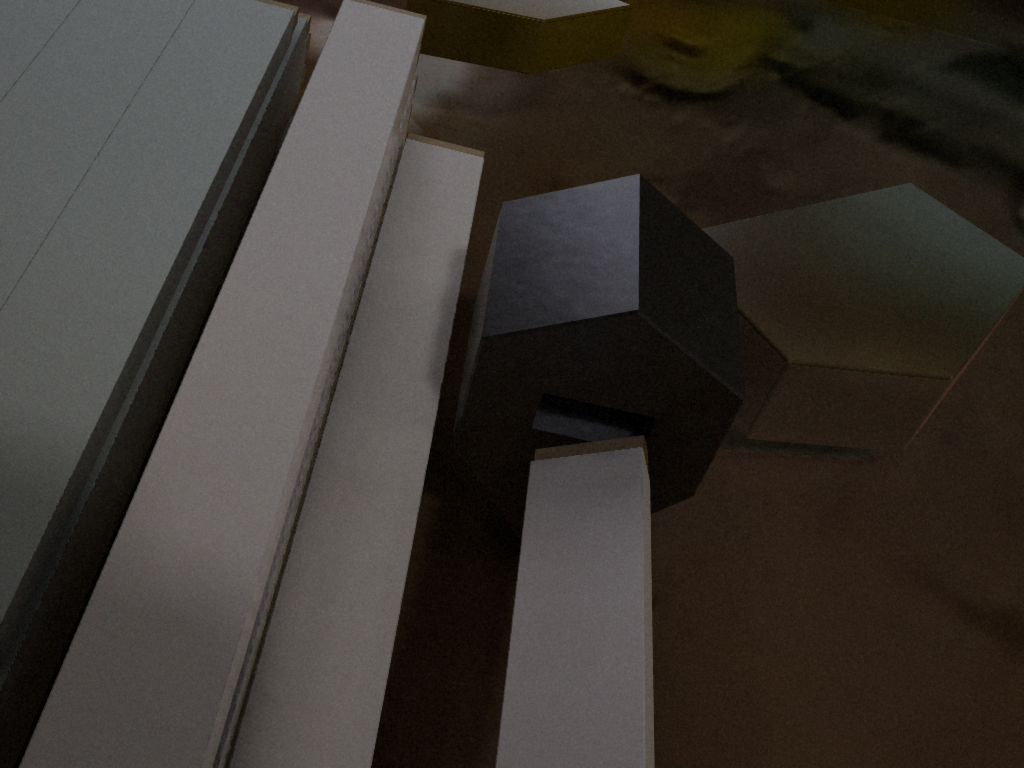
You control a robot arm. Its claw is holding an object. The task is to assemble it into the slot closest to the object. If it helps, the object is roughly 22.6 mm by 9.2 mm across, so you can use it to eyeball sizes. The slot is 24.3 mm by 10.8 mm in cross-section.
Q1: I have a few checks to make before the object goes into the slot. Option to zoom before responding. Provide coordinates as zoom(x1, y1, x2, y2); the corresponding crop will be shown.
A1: zoom(310, 188, 890, 768)
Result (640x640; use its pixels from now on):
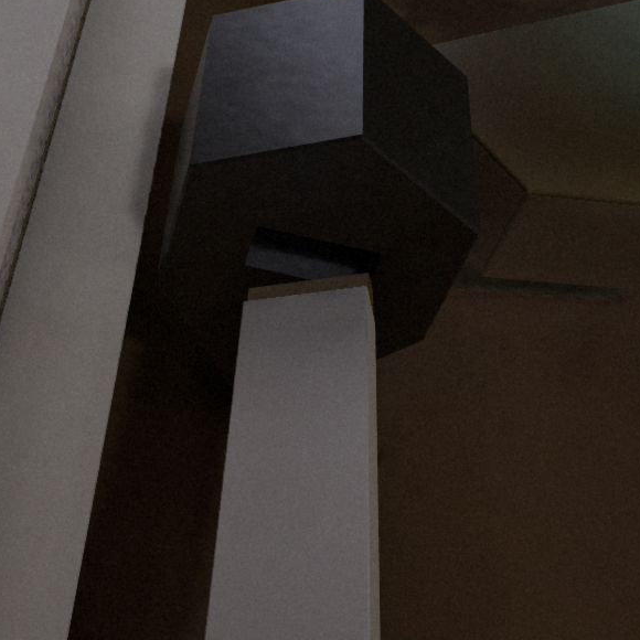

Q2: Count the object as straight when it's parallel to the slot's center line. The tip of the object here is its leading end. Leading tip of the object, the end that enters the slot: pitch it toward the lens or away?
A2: Toward the lens

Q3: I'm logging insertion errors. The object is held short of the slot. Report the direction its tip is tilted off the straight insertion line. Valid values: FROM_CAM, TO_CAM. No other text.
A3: FROM_CAM

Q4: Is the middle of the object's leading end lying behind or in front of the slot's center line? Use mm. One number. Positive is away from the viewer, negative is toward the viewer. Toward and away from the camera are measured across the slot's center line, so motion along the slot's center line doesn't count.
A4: 0

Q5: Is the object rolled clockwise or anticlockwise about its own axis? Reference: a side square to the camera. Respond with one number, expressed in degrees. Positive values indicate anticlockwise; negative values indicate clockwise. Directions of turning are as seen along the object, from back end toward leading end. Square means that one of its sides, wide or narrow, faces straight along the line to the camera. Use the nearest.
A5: 13.2

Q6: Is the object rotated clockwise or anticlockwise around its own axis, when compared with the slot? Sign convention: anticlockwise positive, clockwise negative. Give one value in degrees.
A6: 26.9

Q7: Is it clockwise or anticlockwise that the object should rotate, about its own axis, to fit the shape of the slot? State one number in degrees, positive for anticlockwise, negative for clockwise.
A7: -26.9
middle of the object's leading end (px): (310, 289)
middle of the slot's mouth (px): (312, 259)
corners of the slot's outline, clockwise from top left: (257, 225), (382, 254), (365, 291), (243, 264)
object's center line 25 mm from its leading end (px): (305, 382)
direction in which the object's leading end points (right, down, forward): [0.09, -0.58, 0.81]
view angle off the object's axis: 38.9°
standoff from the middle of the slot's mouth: 8 mm
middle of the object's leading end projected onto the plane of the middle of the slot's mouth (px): (311, 258)
